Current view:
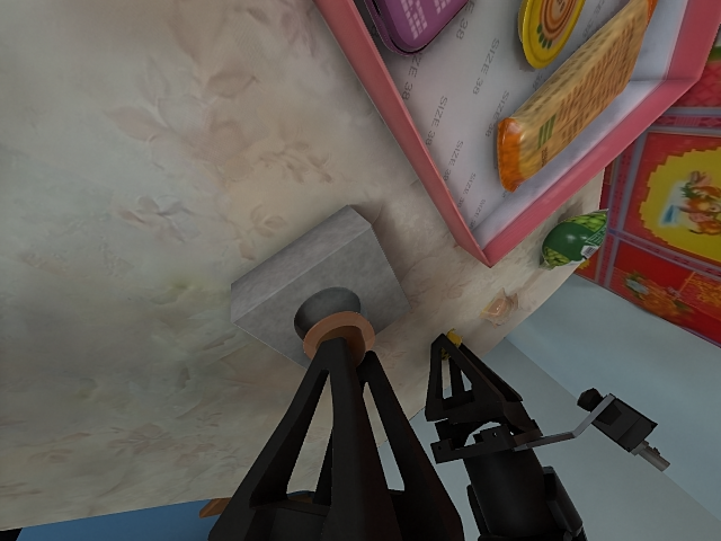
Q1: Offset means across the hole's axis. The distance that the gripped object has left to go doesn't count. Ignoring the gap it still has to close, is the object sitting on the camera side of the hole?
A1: No
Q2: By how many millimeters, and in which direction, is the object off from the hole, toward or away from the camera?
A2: 9 mm away from the camera
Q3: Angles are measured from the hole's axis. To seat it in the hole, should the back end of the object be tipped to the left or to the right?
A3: right
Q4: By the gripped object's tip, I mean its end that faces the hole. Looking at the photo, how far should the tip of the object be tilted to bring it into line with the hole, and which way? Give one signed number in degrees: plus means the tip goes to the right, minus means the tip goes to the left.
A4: -3°
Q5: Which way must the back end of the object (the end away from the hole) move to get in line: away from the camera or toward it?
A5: Toward it
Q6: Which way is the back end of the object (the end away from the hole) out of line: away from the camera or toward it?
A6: Away from the camera
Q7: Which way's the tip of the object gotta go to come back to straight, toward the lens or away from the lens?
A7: Away
